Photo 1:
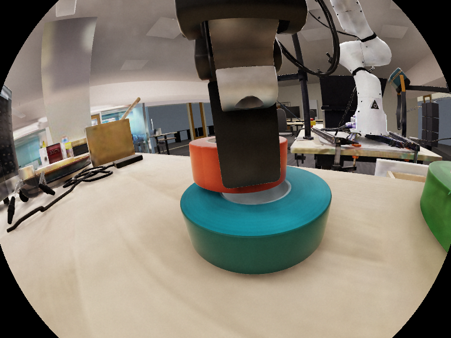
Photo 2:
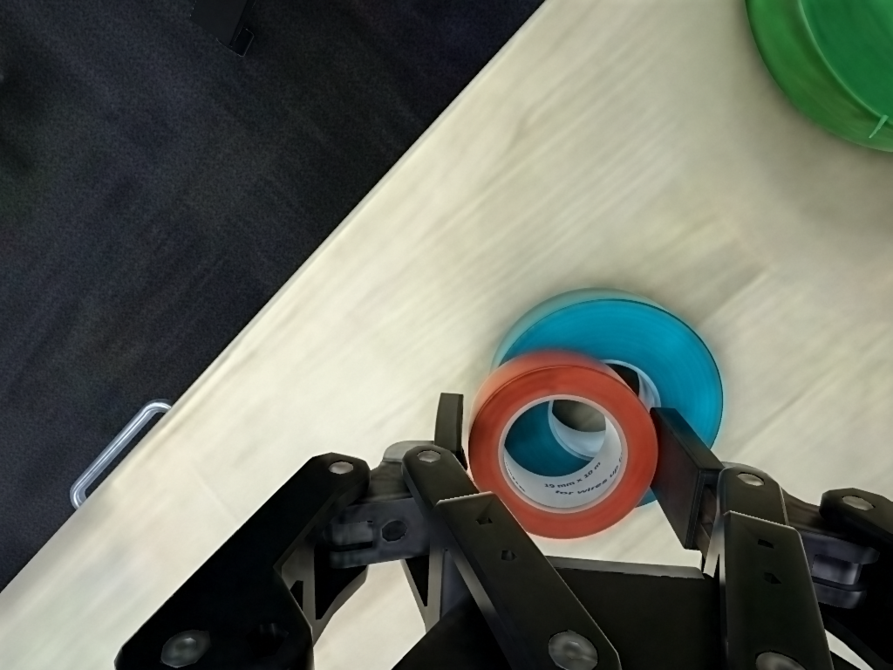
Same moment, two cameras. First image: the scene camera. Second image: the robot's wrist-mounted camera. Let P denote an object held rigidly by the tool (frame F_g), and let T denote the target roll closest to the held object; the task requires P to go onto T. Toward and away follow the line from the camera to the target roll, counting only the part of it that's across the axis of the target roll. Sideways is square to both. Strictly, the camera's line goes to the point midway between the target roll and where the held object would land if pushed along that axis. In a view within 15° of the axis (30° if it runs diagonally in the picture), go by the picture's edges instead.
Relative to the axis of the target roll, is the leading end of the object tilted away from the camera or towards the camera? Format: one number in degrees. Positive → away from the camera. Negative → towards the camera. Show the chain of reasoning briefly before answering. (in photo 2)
If it were straight, the object would be seen about 26° from end-on
It's seen about 23° from end-on
Its back end leans 26 - 23 = 3° towards the camera, so its leading end points away from the camera
So: 3

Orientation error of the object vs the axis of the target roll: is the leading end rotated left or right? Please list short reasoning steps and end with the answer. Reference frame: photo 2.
Leading end at (552, 428)
10 mm back along its center line: (557, 440)
If it were straight, that would be at (556, 442)
The difference has a component of 1.2 px right
At about 3.4 px/mm, that's 1.2 / 3.4 = 0.4 mm
Its back end leans asin(0.4 / 10) = 2° that way, so its leading end points left
So: Left
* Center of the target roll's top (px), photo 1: (255, 185)
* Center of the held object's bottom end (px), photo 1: (240, 173)
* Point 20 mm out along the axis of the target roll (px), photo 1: (252, 144)
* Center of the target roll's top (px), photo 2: (604, 412)
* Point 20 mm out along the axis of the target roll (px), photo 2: (618, 441)
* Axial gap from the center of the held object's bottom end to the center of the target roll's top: 1.9 mm
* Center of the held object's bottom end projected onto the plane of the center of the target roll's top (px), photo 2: (551, 425)
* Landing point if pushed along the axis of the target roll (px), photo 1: (240, 176)

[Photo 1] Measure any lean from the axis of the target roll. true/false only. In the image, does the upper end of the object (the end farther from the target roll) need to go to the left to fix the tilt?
true

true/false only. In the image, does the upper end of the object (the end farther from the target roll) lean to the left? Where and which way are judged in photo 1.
false
